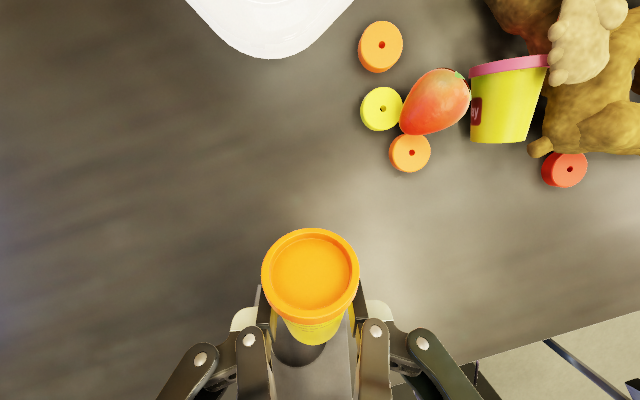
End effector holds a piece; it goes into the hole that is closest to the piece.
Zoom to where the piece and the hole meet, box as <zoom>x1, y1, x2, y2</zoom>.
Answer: <zoom>160, 210, 350, 400</zoom>
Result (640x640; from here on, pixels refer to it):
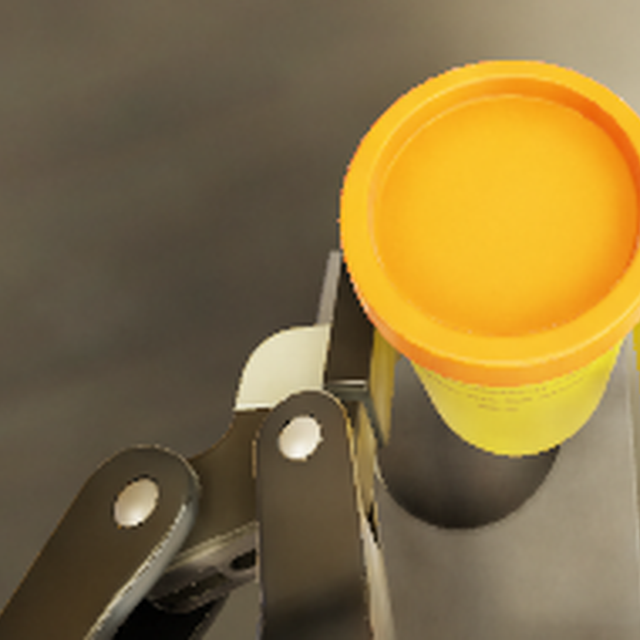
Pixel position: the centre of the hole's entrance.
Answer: (466,401)
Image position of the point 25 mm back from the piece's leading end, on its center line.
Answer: (513,282)
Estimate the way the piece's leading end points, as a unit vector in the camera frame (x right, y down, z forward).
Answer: [0.01, 0.76, 0.65]
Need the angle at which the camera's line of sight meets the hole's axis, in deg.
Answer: 16
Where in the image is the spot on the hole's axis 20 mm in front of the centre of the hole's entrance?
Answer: (459,369)
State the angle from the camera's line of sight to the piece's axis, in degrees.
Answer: 23
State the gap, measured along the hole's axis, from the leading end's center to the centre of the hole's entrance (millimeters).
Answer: 18.8
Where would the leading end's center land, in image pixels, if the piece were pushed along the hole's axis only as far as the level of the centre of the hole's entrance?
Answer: (518,376)
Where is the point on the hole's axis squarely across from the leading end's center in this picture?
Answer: (460,371)
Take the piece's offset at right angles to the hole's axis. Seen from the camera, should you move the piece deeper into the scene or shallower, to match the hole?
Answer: Shallower
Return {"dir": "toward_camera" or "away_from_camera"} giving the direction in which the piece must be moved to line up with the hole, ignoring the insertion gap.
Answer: {"dir": "toward_camera"}
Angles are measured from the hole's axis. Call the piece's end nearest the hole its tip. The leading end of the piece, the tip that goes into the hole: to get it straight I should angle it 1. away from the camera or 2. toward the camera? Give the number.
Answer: 1
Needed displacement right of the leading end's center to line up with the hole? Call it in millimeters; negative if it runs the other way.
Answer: -11.4
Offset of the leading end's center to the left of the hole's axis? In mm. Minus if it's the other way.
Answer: -11.4
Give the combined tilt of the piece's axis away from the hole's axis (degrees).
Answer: 5
